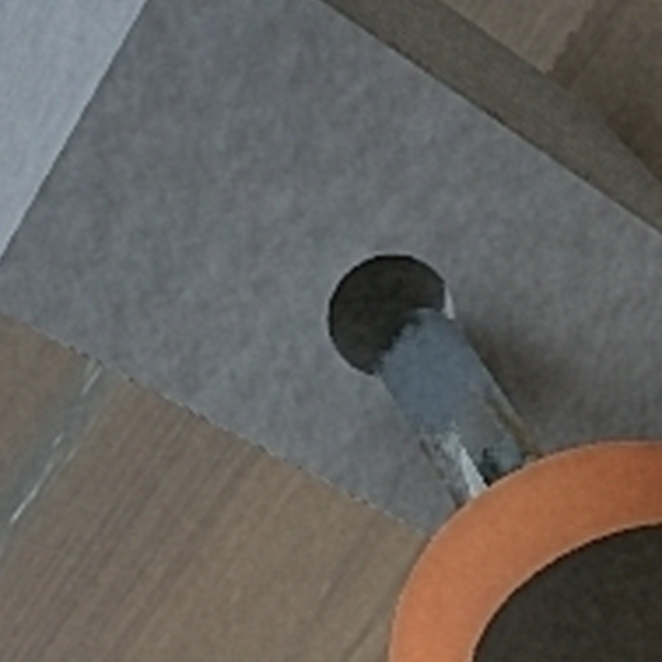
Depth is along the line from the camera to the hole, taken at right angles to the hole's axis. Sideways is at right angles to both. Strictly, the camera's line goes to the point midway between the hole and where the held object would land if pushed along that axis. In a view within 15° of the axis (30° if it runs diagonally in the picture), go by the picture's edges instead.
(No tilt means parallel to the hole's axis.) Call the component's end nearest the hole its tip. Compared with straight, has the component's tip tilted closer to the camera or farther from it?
Closer to the camera.

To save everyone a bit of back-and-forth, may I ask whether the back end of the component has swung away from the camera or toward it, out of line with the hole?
Away

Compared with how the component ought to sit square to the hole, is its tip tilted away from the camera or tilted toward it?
Toward it

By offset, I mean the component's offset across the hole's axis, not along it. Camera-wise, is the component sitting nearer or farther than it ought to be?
farther
